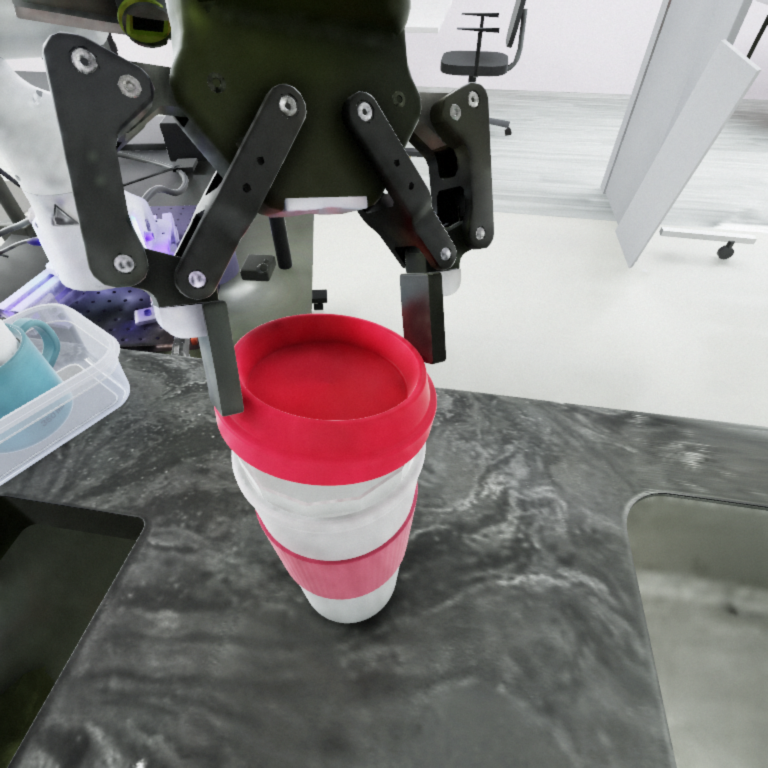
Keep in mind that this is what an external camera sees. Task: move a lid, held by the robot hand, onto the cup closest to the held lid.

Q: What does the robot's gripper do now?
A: Swing the lid's top 9.1° to the left and 8.0° nearer to the camera, pivoting on its bottom. Then slide it straight on.
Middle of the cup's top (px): (327, 424)
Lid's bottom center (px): (327, 404)
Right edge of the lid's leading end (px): (427, 401)
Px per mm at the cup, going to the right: 2.2
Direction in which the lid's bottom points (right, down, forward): [-0.12, 0.80, 0.59]
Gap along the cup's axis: 14.5 mm
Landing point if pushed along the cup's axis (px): (330, 425)
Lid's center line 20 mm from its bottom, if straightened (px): (322, 370)
